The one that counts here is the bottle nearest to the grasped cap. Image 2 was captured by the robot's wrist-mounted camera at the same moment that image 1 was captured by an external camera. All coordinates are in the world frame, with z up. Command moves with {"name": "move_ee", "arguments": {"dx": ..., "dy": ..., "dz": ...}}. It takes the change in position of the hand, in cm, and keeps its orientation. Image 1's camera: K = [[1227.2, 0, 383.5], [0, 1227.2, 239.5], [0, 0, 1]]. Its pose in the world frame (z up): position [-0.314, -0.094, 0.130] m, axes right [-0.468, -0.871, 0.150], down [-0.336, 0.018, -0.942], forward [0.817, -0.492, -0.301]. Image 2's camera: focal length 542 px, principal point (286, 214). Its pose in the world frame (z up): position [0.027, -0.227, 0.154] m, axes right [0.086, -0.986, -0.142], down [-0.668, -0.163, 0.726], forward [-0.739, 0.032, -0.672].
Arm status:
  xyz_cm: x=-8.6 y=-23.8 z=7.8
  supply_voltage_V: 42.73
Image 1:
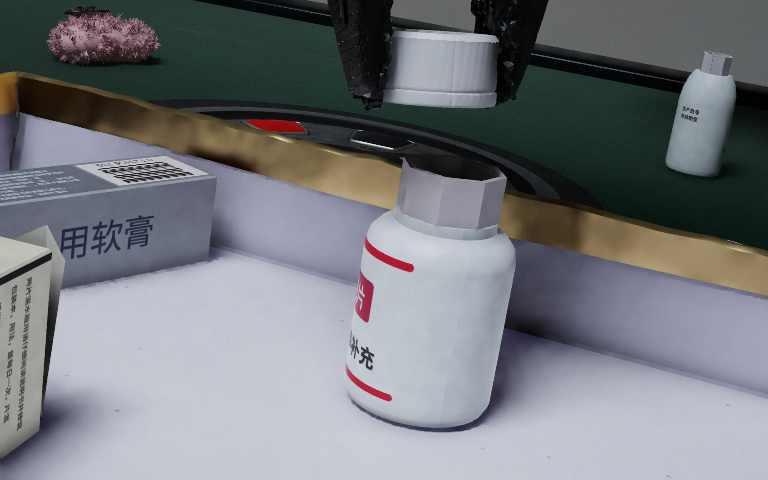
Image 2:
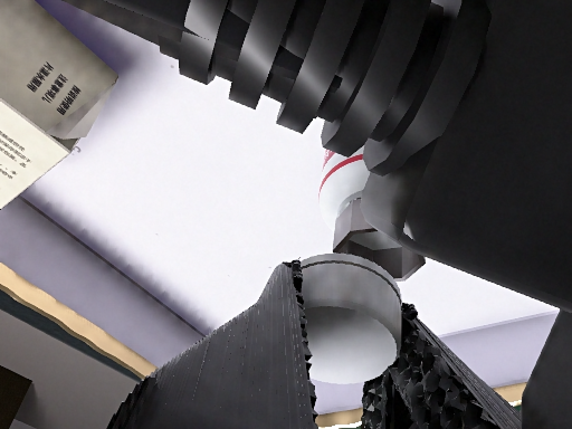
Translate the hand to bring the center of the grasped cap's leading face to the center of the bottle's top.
{"name": "move_ee", "arguments": {"dx": -0.1, "dy": -0.9, "dz": -1.5}}
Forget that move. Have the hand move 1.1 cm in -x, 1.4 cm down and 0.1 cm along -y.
{"name": "move_ee", "arguments": {"dx": -1.1, "dy": -0.1, "dz": -1.4}}
